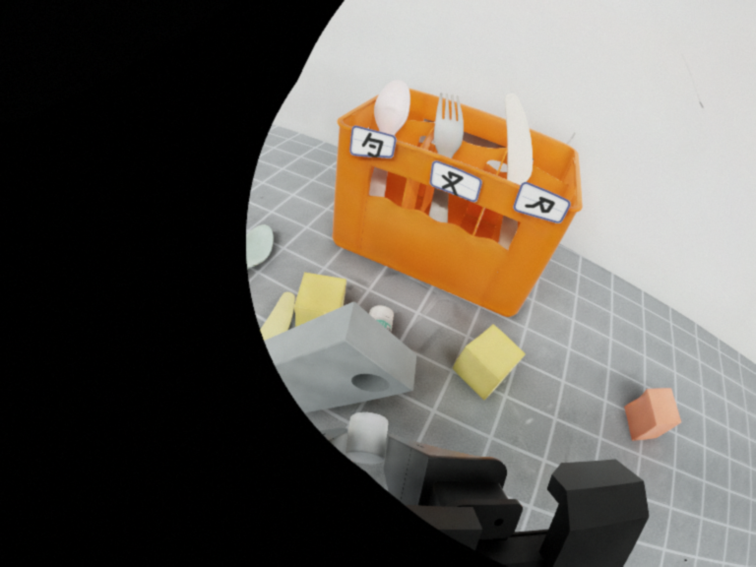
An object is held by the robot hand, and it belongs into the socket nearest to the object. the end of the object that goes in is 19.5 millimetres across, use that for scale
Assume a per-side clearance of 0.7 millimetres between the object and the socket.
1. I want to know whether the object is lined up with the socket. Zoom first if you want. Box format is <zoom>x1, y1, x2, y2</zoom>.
<zoom>300, 350, 440, 490</zoom>
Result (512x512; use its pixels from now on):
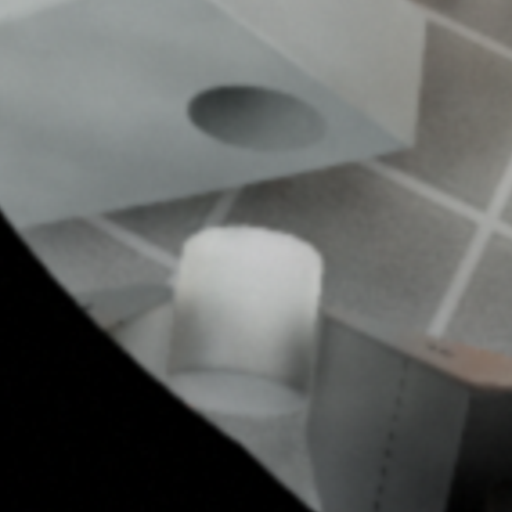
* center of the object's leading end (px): (253, 255)
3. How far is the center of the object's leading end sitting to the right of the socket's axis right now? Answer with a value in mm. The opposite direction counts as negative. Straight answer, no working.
2.7
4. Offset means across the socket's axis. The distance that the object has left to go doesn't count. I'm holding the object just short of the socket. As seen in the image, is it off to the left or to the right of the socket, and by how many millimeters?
To the right, 2.7 mm
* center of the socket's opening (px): (257, 120)
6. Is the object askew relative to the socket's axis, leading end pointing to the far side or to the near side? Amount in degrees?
4° to the far side
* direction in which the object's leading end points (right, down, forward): [0.11, -0.69, 0.72]
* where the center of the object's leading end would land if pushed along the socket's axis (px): (274, 123)
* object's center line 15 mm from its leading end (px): (238, 352)
